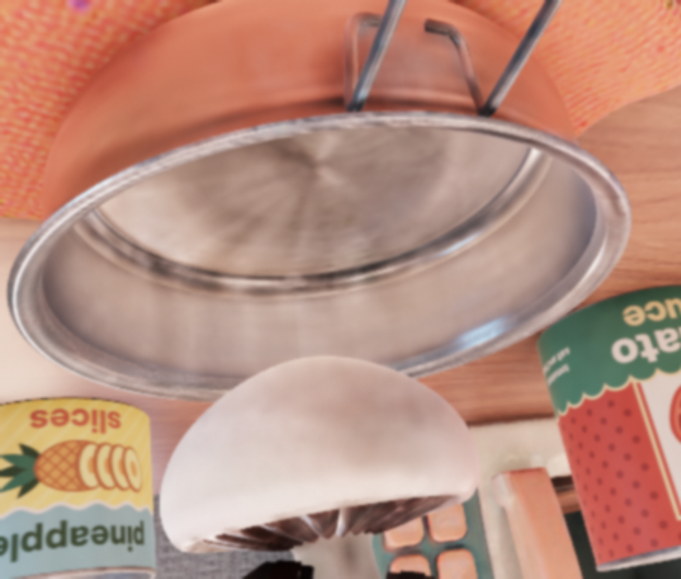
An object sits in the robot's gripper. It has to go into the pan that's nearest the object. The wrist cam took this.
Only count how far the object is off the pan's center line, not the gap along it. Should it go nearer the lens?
No

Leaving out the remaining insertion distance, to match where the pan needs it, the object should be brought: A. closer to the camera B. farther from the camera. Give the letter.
B

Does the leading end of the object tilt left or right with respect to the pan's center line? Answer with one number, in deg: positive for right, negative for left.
-1

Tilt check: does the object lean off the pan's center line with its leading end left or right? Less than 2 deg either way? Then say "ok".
ok

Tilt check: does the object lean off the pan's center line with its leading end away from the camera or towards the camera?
Towards

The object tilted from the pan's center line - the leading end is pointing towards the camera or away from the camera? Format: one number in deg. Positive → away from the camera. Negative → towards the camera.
-3
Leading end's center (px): (305, 362)
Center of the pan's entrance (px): (332, 306)
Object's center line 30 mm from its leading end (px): (336, 568)
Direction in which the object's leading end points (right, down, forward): [-0.18, -0.91, 0.36]
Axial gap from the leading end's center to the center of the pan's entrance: 11.8 mm
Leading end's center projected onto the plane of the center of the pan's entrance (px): (296, 293)
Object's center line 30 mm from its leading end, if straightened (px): (333, 567)
